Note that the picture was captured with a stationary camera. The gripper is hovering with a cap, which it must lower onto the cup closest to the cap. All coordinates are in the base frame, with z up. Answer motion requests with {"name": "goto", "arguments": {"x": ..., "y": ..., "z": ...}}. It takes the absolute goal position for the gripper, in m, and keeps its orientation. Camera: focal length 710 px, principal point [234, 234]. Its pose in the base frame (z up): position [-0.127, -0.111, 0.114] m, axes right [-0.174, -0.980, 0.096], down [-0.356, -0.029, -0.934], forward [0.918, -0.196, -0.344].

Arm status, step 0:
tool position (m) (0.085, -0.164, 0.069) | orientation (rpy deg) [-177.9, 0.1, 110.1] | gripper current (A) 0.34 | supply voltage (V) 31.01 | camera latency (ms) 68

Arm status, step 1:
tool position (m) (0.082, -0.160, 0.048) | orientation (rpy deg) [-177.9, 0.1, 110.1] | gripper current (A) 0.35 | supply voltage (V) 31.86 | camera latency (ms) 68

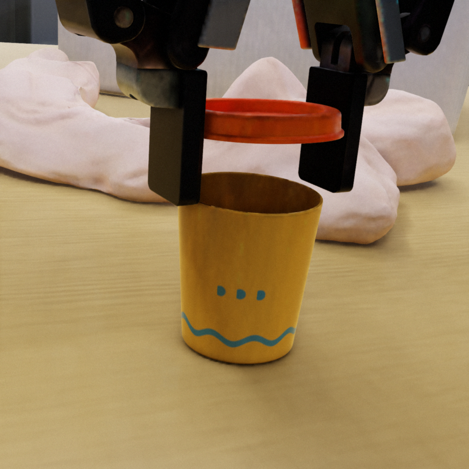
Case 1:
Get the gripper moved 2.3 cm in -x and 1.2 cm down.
{"name": "goto", "arguments": {"x": 0.059, "y": -0.160, "z": 0.036}}
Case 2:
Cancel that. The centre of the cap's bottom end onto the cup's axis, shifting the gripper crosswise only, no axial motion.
{"name": "goto", "arguments": {"x": 0.082, "y": -0.160, "z": 0.048}}
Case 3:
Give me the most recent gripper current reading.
0.35 A
